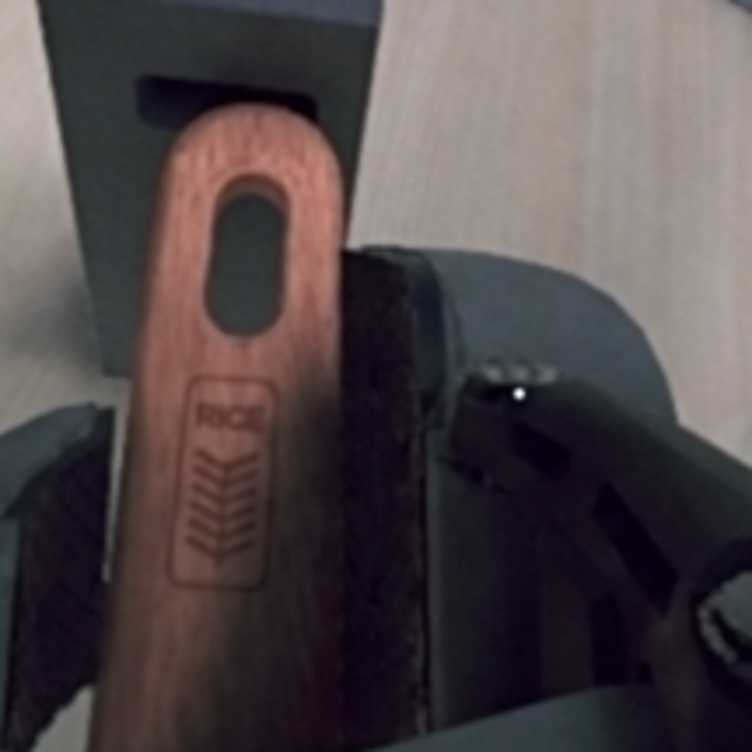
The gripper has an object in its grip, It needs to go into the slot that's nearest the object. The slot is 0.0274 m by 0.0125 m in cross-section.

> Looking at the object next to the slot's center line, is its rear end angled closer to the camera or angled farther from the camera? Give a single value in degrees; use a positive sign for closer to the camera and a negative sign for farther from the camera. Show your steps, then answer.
If it were straight, the object would be seen about 50° from end-on
It's seen about 68° from end-on
Its rear end leans 68 - 50 = 18° farther from the camera, so its leading end points closer to the camera
So: -18

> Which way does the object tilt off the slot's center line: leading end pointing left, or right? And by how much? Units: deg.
7° left

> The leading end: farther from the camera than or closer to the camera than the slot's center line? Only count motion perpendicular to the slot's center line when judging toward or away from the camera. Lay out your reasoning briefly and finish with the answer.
Leading end at (256, 112), slot at (225, 111)
Gap along the axis ≈ 1.9 mm
Pushed straight in, it lands at (258, 102)
Its miss has a component of 15.8 px closer to the camera
Scale that way ≈ 4.44 px/mm
Offset = 15.8 / 4.44 = 3.6 mm
So: Closer

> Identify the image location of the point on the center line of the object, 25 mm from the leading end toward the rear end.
(243, 295)

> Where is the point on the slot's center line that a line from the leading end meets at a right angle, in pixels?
(223, 121)

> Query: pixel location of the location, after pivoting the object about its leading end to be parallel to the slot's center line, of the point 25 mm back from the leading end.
(226, 270)

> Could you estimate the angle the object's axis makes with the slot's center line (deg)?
18
